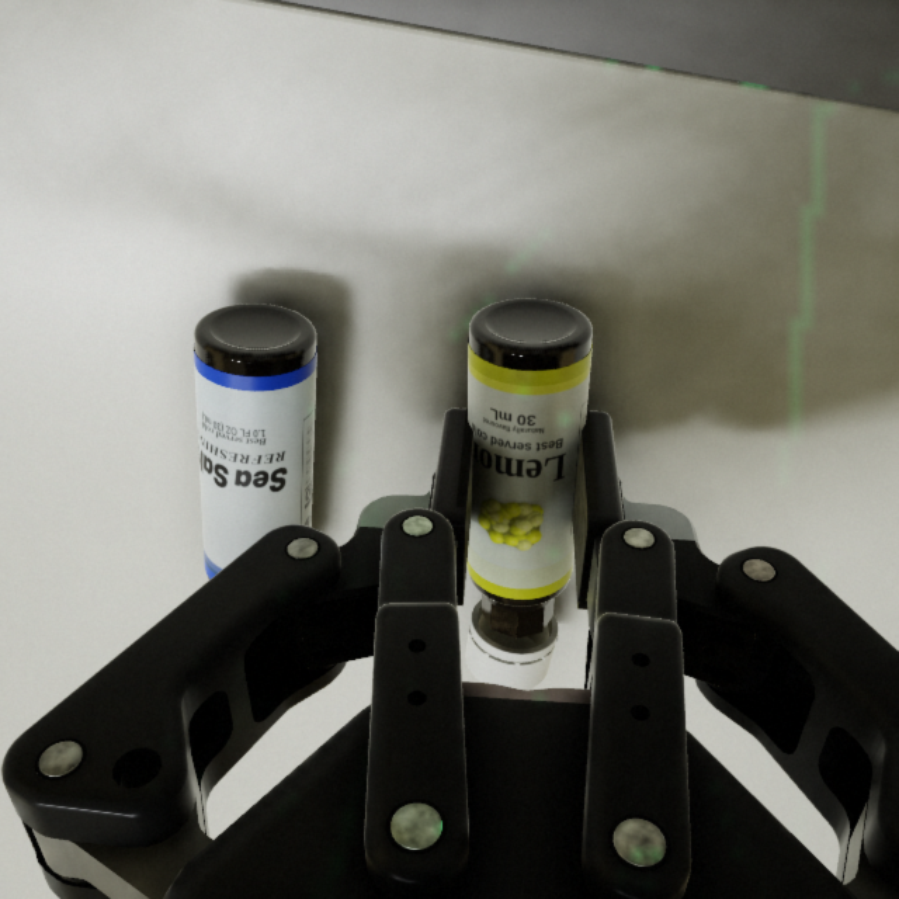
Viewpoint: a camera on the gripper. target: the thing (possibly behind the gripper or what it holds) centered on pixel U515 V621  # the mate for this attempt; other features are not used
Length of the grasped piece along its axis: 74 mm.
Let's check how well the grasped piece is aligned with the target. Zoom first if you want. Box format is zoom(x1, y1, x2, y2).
zoom(370, 420, 680, 730)
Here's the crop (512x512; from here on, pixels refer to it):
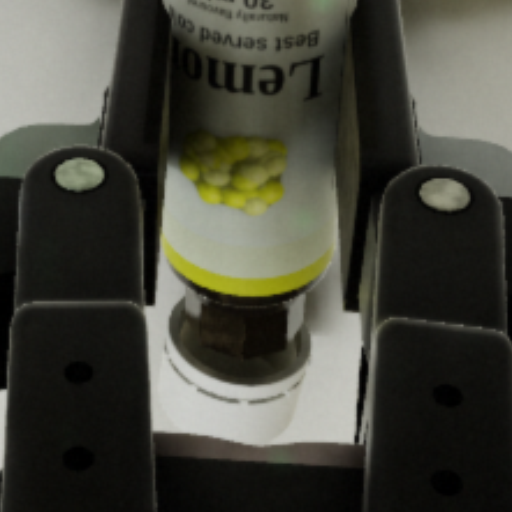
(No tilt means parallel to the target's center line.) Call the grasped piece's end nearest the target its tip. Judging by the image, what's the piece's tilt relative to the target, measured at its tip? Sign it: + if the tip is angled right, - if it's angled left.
6.5°
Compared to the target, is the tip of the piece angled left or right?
Right.
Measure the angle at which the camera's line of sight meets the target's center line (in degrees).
46.5°
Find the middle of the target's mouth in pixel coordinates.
(240, 331)
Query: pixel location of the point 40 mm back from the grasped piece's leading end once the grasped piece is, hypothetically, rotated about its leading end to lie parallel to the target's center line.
(290, 87)
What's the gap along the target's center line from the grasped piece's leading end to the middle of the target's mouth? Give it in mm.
2.4 mm
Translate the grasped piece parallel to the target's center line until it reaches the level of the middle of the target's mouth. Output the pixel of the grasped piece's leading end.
(241, 329)
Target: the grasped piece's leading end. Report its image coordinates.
(243, 317)
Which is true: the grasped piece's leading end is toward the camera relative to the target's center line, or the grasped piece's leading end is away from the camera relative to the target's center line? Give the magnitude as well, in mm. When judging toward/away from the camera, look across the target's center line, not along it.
away, 0.5 mm
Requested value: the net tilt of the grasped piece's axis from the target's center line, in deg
6.6°
